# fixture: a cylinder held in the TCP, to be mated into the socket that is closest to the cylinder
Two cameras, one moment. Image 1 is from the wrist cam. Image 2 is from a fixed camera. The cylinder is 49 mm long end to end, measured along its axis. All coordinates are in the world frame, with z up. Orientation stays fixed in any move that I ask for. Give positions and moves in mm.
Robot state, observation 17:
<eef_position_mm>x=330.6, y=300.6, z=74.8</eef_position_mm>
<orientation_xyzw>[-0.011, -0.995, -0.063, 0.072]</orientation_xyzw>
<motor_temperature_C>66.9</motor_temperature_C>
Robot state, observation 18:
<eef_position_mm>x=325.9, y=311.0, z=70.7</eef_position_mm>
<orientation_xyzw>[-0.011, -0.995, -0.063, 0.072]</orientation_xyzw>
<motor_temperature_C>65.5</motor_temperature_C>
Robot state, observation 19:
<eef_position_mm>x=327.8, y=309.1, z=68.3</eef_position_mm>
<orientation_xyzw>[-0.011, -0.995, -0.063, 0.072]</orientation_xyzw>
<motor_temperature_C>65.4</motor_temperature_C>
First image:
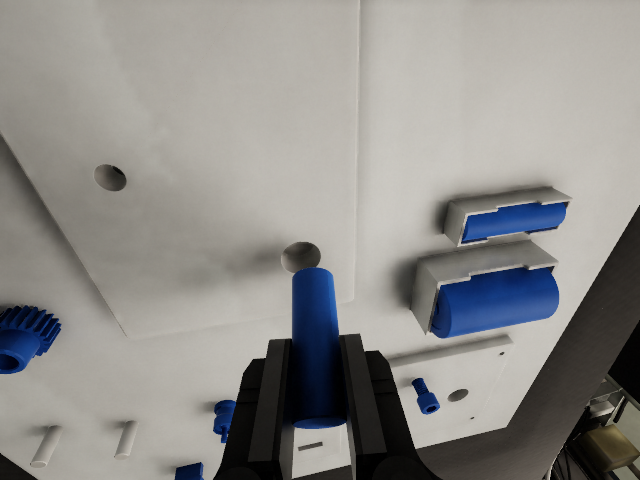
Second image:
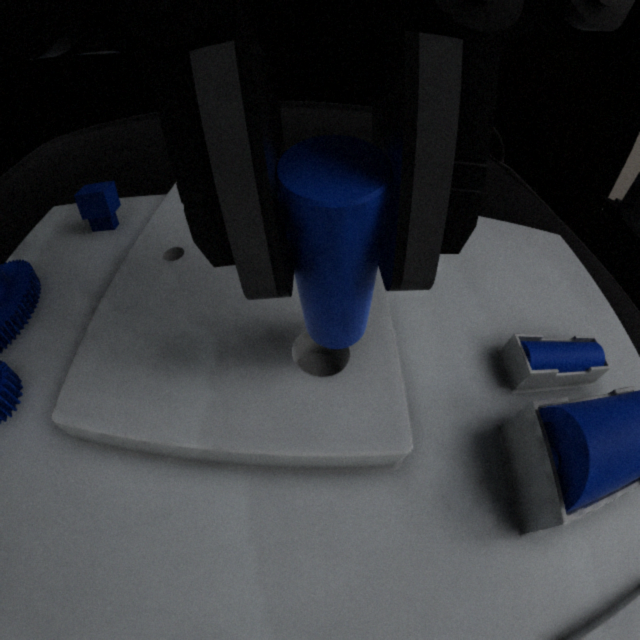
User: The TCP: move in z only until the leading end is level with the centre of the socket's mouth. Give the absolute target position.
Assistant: x=327.8, y=309.1, z=54.3

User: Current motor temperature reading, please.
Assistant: 65.4 C
